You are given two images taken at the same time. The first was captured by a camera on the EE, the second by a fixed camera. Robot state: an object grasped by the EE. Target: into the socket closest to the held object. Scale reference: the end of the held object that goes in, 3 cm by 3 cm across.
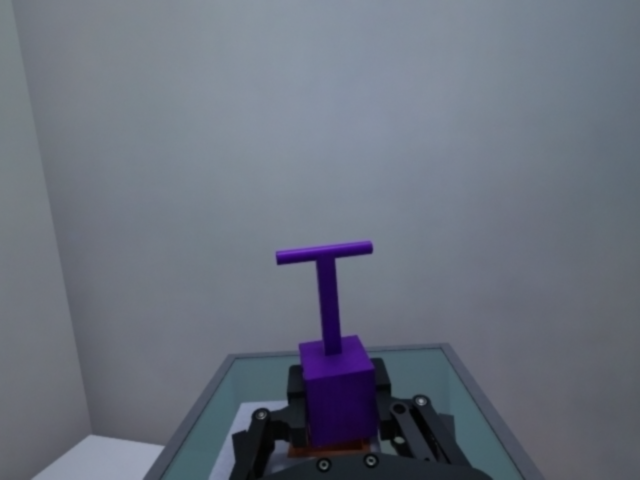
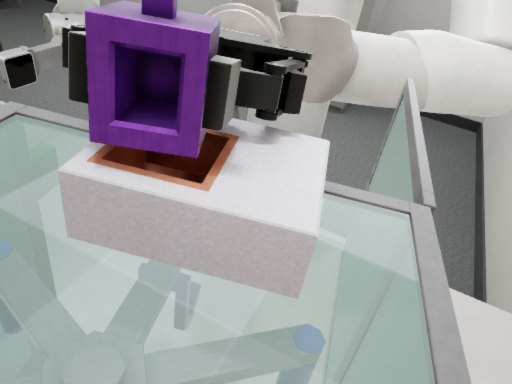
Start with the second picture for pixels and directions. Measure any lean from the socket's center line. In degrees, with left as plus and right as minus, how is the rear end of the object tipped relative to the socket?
-2°
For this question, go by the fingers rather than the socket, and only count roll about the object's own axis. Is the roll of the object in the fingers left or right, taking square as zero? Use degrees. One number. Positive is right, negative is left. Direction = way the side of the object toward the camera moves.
7
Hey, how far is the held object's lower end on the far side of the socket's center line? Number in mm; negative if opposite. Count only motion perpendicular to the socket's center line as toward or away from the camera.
1.5
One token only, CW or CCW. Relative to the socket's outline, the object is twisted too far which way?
CCW
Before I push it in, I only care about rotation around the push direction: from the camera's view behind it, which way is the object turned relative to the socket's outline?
Counterclockwise
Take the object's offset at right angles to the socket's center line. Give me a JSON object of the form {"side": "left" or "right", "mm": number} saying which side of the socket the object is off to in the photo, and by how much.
{"side": "left", "mm": 4.7}
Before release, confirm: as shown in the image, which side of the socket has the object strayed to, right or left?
Left
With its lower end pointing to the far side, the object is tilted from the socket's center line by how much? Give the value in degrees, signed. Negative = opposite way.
-5
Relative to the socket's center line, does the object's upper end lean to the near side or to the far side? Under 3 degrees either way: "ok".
far side
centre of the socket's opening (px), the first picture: [329, 427]
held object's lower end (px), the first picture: [338, 418]
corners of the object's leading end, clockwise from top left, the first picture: [304, 402], [360, 392], [378, 435], [311, 448]
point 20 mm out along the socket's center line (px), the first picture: [326, 389]
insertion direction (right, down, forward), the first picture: [0.08, 0.99, 0.14]
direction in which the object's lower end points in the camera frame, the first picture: [0.08, 0.97, 0.23]
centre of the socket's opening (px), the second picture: [170, 147]
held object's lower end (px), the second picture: [155, 131]
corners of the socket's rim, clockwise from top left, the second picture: [100, 158], [145, 118], [229, 138], [201, 183]
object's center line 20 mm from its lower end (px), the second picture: [159, 66]
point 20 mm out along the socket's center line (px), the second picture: [173, 87]
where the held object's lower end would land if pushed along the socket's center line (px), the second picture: [155, 144]
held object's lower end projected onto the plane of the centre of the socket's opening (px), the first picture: [339, 426]
